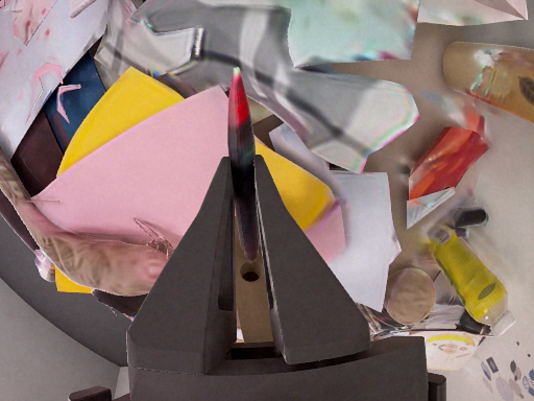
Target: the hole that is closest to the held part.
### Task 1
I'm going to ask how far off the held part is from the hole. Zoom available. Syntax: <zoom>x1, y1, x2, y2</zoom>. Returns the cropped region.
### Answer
<zoom>190, 170, 300, 280</zoom>
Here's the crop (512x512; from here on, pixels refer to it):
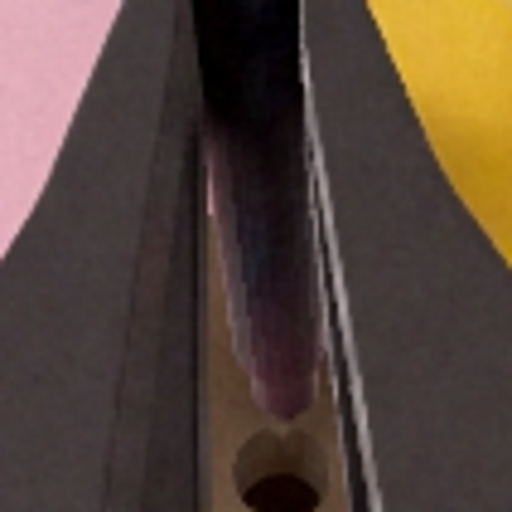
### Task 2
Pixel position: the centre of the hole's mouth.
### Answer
(282, 473)
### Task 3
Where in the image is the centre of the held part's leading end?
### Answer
(288, 417)
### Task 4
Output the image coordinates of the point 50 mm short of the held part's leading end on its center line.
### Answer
(262, 168)
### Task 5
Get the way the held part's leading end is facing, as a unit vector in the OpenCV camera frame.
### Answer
[0.01, 0.71, 0.70]
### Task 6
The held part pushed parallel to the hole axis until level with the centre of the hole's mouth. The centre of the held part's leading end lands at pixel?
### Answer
(288, 418)
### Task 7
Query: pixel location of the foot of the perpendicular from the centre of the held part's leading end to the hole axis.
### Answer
(282, 472)
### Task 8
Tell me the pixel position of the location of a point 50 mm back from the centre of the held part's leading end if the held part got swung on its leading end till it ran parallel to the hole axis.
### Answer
(293, 259)
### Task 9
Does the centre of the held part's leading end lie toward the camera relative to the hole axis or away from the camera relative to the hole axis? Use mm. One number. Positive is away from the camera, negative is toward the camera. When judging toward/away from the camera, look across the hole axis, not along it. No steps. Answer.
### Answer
+8
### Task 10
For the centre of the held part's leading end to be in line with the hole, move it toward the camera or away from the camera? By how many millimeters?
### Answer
Toward, 8 mm
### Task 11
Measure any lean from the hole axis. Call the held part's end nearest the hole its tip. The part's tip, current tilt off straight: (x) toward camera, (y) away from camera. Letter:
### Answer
x
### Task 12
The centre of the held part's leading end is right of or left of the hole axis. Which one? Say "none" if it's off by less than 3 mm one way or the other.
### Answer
none
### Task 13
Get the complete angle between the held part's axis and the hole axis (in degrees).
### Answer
14 degrees
